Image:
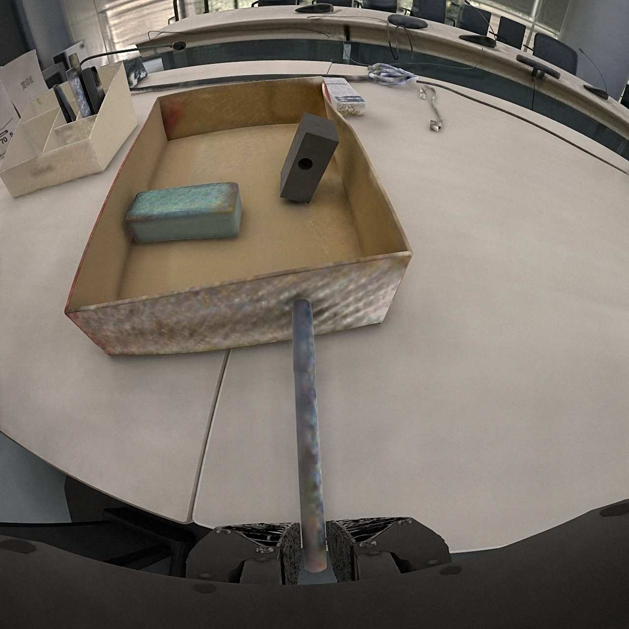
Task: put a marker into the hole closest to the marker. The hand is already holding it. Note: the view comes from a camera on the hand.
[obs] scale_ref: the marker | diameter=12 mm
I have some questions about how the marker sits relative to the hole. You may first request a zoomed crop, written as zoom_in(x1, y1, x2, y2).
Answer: zoom_in(120, 120, 410, 410)
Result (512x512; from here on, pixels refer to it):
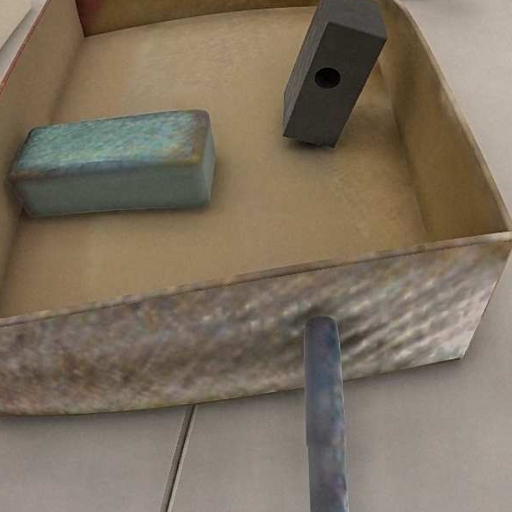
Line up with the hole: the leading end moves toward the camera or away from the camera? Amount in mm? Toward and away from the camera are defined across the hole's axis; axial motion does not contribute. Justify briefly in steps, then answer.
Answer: Leading end at (320, 322), hole at (327, 78)
Gap along the axis ≈ 140.1 mm
Pushed straight in, it lands at (312, 85)
Its miss has a component of 6.8 px away from the camera
Scale that way ≈ 1.63 px/mm
Offset = 6.8 / 1.63 = 4.2 mm
Answer: 4.2 mm toward
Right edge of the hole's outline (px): (340, 77)
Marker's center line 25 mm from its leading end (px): (323, 389)
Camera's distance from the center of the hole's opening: 28.4 cm
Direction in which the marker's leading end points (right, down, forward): [-0.06, -0.86, 0.51]
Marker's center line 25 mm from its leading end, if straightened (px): (323, 390)
